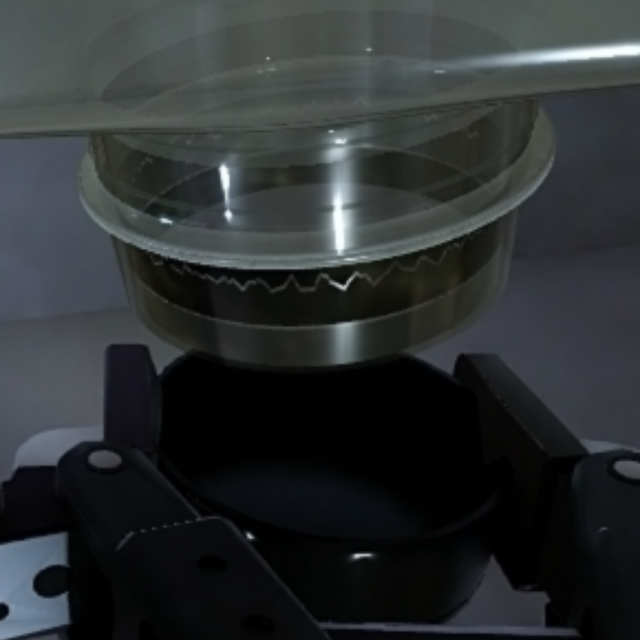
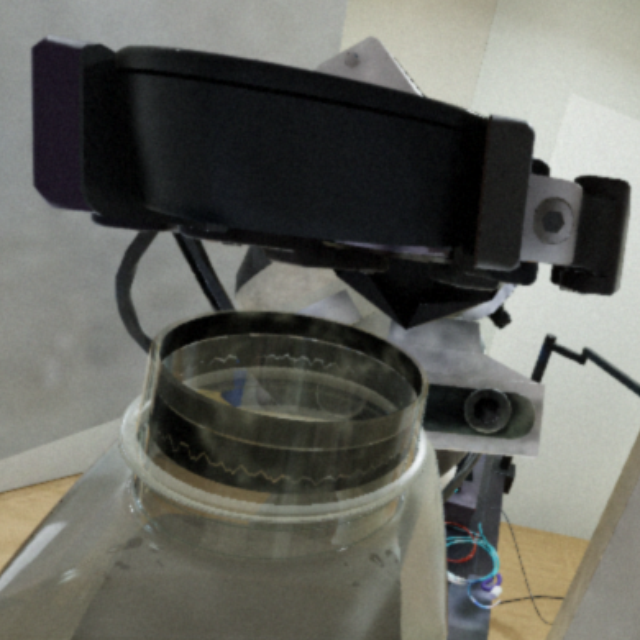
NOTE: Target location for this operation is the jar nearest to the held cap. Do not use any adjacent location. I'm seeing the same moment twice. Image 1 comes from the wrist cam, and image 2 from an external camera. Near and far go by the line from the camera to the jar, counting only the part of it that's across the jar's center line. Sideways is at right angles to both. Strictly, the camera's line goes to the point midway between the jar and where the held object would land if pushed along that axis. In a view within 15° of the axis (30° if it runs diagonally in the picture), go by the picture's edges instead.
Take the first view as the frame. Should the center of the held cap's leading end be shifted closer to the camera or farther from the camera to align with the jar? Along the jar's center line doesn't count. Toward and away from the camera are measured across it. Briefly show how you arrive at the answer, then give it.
Leading end at [323, 421], jar at [309, 262]
Gap along the axis ≈ 29.0 mm
Pushed straight on, it lands at [316, 251]
Its miss has a component of 10.3 px farther from the camera
Scale that way ≈ 3.83 px/mm
Offset = 10.3 / 3.83 = 2.7 mm
So: Closer
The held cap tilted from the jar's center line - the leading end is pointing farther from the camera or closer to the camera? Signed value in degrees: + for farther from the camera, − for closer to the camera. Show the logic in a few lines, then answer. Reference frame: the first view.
Leading end at [323, 421]
10 mm back along its center line: [314, 474]
If it were straight, that would be at [325, 471]
The difference has a component of 3.4 px closer to the camera
At about 4.39 px/mm, that's 3.4 / 4.39 = 0.8 mm
Its back end leans asin(0.8 / 10) = 5° that way, so its leading end points farther from the camera
So: 5
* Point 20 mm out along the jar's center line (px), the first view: [315, 384]
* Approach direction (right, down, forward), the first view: [-0.16, -0.81, -0.56]
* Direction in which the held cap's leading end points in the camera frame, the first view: [0.02, -0.85, -0.53]
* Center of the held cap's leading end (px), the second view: [334, 218]
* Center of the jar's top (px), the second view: [305, 359]
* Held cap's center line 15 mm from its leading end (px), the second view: [334, 124]
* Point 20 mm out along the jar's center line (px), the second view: [323, 262]
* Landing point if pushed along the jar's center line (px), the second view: [307, 365]
